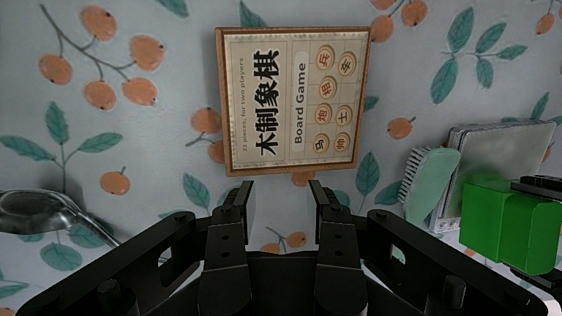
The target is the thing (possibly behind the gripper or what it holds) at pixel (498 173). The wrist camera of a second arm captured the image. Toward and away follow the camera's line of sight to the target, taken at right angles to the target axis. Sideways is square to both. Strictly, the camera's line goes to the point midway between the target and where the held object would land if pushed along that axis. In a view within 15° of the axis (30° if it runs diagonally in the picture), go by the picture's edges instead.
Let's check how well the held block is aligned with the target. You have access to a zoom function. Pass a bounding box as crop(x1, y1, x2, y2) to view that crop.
crop(302, 56, 562, 316)
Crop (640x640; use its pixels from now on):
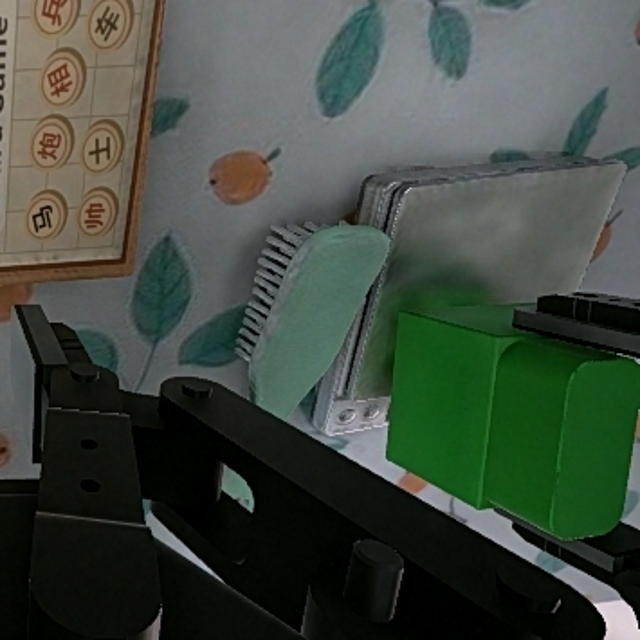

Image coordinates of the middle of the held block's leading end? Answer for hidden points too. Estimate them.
(459, 380)

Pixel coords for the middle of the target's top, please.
(484, 287)

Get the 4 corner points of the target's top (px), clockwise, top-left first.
(400, 186), (632, 159), (551, 370), (349, 404)

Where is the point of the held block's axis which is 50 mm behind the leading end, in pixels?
(605, 432)

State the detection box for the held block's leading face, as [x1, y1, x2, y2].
[384, 301, 534, 459]

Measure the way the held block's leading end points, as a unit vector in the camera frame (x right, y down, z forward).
[-0.16, -0.14, 0.98]

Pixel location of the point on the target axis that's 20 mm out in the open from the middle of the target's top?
(534, 310)

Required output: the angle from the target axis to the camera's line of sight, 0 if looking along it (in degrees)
56 degrees

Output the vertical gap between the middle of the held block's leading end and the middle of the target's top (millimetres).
15 mm

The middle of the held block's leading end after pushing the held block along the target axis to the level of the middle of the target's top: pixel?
(428, 361)

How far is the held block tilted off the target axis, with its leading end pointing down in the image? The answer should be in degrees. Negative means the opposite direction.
12

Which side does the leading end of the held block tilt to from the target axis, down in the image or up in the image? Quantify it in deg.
down, 12 degrees

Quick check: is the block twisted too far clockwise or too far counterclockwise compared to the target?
clockwise

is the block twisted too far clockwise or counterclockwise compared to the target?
clockwise

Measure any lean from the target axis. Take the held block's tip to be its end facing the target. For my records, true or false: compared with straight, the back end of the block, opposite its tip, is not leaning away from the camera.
True

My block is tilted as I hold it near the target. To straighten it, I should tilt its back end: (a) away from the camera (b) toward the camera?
a
